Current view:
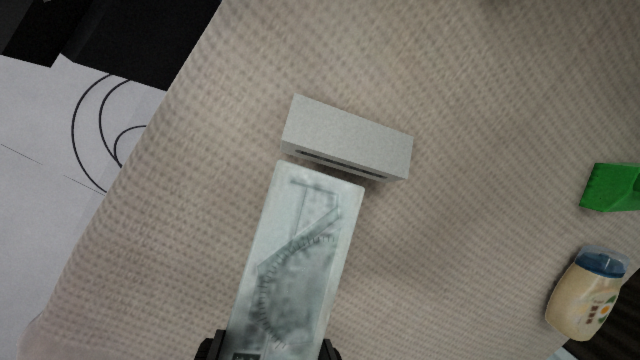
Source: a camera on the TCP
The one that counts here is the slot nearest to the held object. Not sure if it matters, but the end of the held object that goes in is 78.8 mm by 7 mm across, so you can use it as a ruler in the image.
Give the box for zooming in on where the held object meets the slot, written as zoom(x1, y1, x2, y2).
zoom(200, 30, 530, 360)
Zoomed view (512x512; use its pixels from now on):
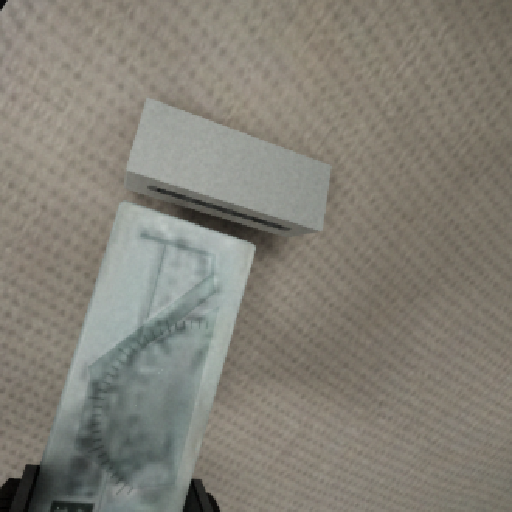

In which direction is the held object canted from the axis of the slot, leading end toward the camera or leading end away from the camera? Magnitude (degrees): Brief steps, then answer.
If it were straight, the held object would be seen about 77° from end-on
It's seen about 83° from end-on
Its back end leans 83 - 77 = 6° away from the camera, so its leading end points toward the camera
So: toward, 6°

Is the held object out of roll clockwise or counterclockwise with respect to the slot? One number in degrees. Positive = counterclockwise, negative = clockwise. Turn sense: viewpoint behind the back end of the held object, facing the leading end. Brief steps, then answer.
Across its leading end, its midline runs from (121, 199) to (255, 244)
Matched to the slot, that would run from (121, 199) to (256, 244)
So it's rolled about 2° clockwise
So: -2

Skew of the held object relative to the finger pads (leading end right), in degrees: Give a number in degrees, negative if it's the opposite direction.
1

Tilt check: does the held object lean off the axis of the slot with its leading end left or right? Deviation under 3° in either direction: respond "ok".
right

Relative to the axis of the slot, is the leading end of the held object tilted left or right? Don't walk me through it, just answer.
right

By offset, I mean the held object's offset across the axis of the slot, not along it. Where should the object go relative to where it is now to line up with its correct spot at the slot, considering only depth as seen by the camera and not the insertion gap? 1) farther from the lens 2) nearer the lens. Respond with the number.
1

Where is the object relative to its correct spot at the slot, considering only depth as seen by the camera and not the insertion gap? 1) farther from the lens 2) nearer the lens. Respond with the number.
2
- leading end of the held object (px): (192, 223)
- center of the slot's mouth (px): (222, 209)
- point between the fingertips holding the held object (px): (113, 486)
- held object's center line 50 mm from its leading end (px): (165, 313)
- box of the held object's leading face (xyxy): [121, 198, 257, 244]
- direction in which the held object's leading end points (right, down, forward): [0.29, -0.95, 0.08]
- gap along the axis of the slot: 14.3 mm
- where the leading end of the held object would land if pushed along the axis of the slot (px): (198, 198)
